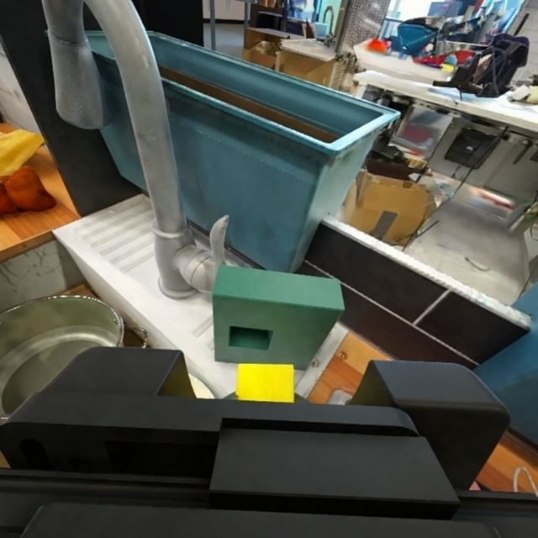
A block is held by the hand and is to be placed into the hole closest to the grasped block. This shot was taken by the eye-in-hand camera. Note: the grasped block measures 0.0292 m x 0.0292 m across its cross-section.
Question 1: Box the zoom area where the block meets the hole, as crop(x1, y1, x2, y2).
crop(190, 250, 370, 430)
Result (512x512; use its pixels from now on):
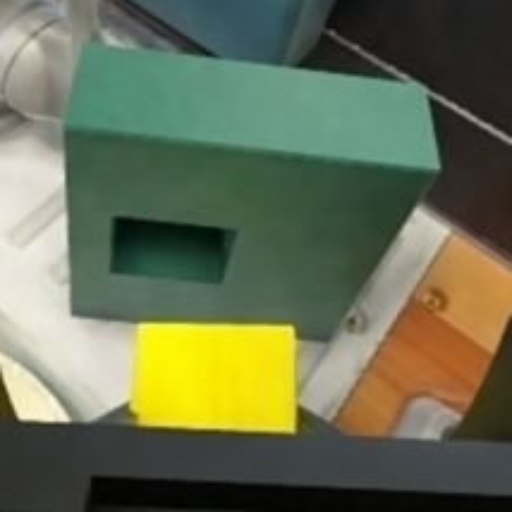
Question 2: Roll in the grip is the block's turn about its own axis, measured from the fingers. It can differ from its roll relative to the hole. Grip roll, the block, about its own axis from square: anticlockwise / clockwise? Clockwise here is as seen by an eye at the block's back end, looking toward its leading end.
anticlockwise
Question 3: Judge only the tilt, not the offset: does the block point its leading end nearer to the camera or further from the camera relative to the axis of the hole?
nearer
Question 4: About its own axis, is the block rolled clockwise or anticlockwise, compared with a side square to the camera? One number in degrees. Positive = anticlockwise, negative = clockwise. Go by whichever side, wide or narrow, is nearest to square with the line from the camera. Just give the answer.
+6
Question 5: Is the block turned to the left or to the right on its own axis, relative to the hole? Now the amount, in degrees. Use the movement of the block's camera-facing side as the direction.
left, 13°
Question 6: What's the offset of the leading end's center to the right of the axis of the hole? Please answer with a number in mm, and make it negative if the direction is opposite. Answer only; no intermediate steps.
+13
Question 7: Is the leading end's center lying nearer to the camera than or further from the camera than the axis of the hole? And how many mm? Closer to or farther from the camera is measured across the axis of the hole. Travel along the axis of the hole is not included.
nearer, 21 mm
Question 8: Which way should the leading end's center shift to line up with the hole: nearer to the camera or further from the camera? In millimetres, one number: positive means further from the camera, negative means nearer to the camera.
+21
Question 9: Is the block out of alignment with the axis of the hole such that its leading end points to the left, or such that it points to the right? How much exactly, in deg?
left, 1°
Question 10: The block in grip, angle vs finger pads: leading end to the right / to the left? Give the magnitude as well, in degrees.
0°
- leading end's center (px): [222, 343]
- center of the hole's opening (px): [170, 252]
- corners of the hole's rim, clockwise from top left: [111, 215], [238, 229], [221, 285], [108, 273]
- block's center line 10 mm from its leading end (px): [220, 396]
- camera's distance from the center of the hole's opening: 19.0 cm
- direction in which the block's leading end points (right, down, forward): [0.04, -0.82, 0.57]
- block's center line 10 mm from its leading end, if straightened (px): [220, 394]
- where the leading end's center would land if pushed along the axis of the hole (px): [228, 214]
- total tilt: 9°
